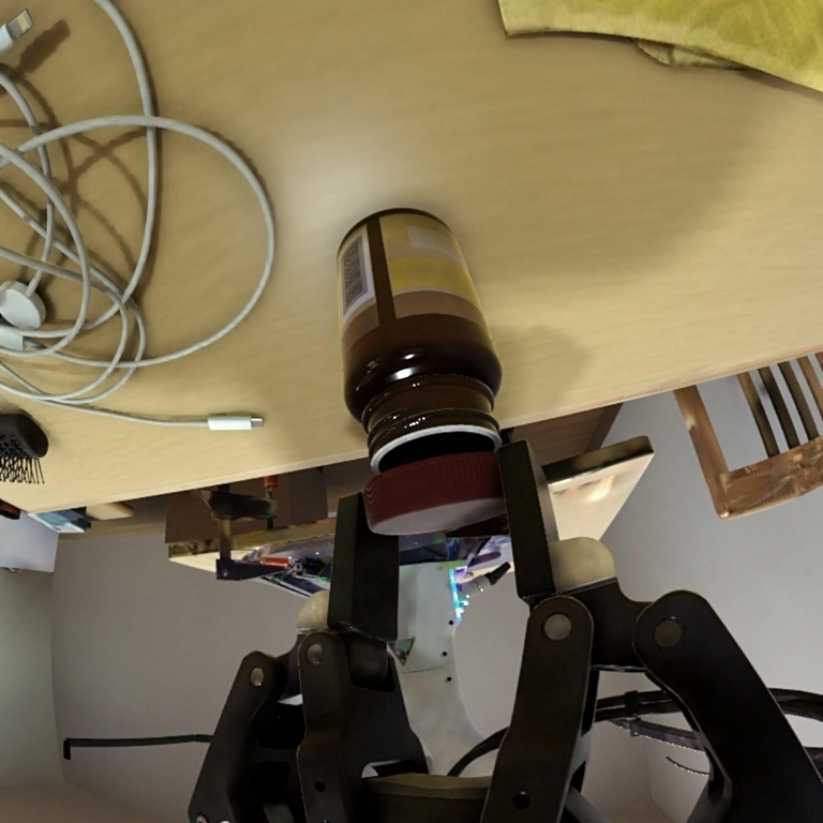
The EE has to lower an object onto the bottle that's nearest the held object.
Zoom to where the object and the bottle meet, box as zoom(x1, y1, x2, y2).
zoom(290, 380, 550, 640)
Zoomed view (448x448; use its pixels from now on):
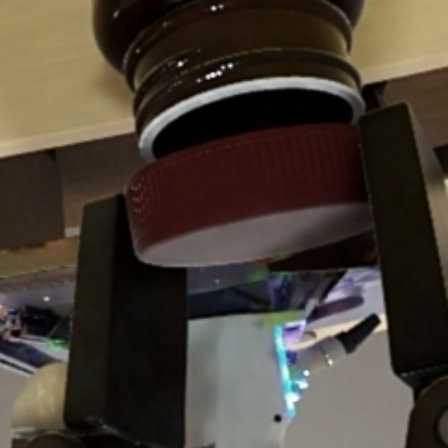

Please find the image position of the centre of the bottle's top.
(254, 137)

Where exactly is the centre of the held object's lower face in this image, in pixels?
(257, 171)

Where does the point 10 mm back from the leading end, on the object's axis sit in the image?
(269, 234)

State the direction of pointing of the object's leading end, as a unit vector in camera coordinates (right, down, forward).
[-0.16, -0.90, 0.42]

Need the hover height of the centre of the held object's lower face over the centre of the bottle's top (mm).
4.7

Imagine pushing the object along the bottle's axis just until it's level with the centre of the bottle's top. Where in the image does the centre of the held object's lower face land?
(252, 143)

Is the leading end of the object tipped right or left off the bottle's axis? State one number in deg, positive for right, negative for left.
0

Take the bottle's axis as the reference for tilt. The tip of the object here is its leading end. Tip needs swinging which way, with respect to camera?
Away from the camera.

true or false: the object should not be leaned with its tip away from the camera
false

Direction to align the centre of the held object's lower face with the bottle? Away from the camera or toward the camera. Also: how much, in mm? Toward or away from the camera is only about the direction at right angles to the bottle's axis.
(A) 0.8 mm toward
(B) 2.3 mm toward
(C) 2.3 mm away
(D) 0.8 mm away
B

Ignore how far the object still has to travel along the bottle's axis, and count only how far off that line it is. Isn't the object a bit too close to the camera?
No
